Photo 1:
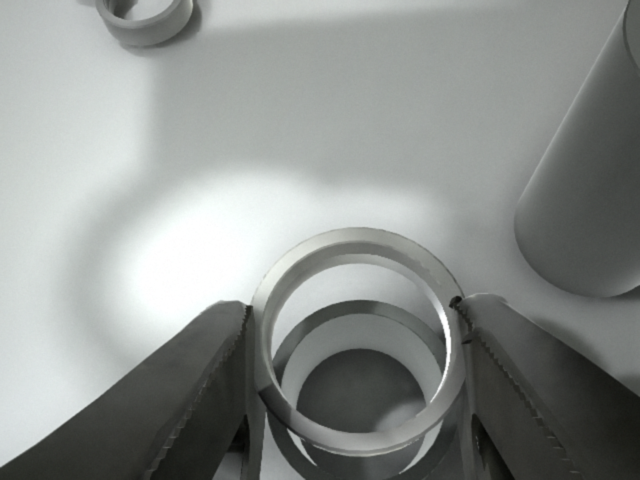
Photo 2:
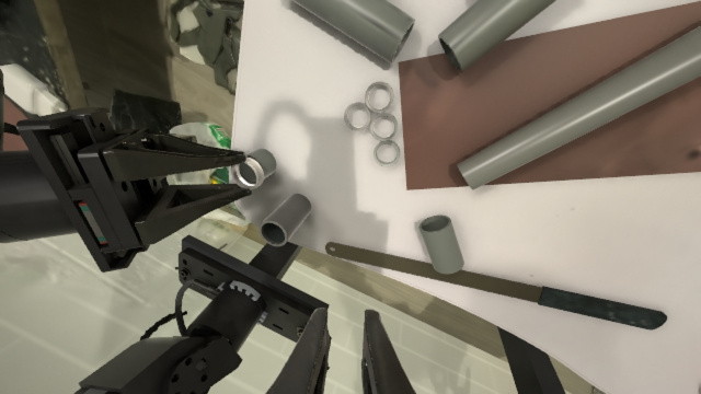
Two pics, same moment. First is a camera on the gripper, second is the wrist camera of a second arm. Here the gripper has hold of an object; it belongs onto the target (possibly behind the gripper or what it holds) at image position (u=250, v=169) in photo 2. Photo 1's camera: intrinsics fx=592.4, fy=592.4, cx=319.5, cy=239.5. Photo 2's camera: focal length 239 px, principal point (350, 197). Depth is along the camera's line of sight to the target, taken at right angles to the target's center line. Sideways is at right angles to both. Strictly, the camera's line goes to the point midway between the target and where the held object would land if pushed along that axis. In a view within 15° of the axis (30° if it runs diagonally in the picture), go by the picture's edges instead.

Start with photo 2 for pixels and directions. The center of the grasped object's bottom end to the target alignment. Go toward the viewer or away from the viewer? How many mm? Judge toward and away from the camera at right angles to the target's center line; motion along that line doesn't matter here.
away, 4.4 mm

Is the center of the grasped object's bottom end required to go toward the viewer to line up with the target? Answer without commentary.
no
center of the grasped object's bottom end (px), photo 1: (358, 346)
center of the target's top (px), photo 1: (362, 392)
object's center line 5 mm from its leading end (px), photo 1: (357, 337)
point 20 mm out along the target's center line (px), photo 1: (364, 361)
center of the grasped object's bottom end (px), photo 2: (250, 172)
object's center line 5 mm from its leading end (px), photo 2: (246, 174)
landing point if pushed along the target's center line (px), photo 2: (254, 169)
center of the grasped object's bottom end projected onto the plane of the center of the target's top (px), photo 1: (358, 356)
